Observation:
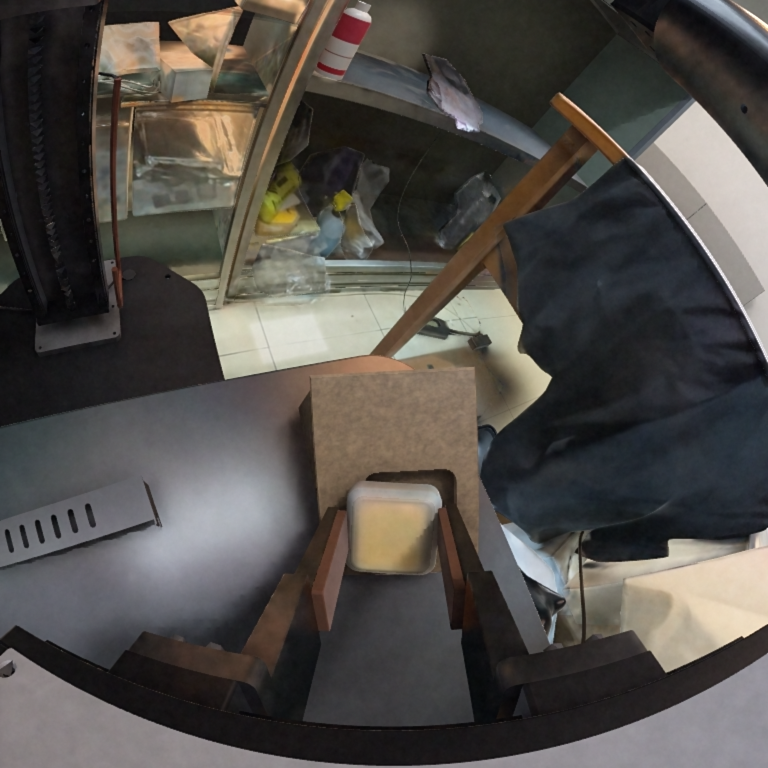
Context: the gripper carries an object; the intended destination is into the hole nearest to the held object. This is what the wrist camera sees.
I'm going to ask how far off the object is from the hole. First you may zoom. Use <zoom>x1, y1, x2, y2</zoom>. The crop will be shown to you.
<zoom>280, 430, 480, 630</zoom>
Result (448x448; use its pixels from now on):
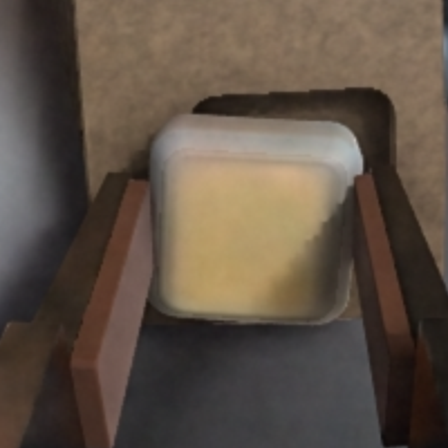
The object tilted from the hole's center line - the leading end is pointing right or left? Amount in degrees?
0.0 degrees
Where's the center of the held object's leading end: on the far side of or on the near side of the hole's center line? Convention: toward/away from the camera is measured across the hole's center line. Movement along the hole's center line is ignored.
far side
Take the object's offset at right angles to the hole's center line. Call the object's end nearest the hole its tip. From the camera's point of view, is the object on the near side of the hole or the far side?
The far side.
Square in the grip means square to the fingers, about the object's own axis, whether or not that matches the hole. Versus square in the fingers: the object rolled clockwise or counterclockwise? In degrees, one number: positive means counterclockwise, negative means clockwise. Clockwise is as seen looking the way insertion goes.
-5.6
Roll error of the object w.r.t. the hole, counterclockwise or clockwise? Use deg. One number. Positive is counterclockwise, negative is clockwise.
-6.3
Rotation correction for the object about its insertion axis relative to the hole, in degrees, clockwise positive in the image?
-6.3
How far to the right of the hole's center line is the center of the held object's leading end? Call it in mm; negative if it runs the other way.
-7
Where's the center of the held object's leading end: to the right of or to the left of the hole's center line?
left
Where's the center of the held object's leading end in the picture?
[252, 210]
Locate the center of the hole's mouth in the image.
[294, 190]
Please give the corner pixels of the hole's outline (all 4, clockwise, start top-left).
[186, 95], [395, 85], [396, 275], [198, 285]
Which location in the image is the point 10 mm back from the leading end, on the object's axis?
[251, 231]
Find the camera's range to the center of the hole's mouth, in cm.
14.8 cm
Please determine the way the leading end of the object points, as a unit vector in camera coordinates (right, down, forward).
[0.04, 0.02, 1.00]
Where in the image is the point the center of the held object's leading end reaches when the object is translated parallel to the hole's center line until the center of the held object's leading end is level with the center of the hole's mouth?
[252, 208]
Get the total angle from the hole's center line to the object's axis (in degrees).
0.3 degrees
